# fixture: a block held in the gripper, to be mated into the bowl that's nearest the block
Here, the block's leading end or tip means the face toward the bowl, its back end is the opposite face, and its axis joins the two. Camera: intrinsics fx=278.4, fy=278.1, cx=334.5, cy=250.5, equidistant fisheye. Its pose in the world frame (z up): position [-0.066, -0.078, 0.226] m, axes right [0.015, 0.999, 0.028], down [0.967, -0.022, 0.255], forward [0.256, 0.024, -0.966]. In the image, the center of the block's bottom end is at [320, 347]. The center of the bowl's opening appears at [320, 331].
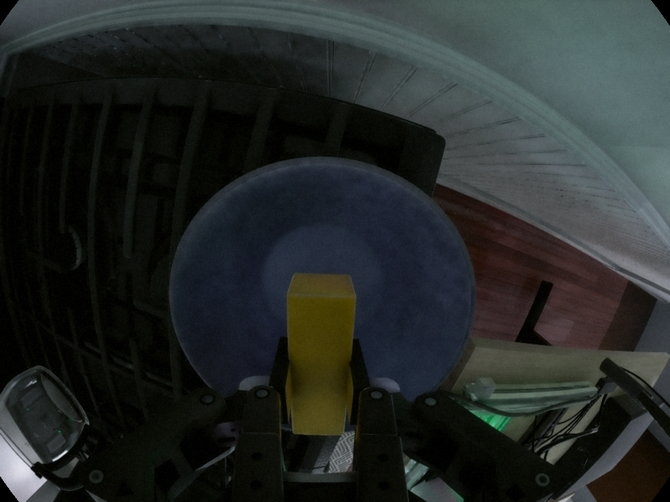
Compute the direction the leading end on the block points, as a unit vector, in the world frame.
[0.03, 0.00, -1.00]
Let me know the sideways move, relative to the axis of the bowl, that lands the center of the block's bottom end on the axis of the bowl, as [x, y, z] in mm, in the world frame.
[-8.6, 0.6, 0.0]
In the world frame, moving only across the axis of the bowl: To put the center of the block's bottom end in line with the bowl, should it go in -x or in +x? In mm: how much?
-x, 9 mm
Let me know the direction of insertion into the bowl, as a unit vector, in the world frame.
[0.00, 0.00, -1.00]
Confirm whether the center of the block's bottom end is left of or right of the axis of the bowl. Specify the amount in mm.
0 mm
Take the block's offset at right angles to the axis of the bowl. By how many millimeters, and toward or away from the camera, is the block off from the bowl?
9 mm away from the camera.
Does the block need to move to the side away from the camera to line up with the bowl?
No
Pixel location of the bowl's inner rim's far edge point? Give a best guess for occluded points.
[317, 431]
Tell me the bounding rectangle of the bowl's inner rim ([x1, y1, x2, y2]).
[173, 163, 471, 431]
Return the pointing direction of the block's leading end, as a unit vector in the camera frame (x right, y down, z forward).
[-0.03, -0.23, 0.97]
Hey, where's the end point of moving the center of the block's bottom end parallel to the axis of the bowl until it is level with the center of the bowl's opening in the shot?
[320, 345]
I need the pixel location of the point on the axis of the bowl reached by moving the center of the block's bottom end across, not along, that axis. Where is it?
[320, 333]
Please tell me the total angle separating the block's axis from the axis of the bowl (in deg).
1 degree
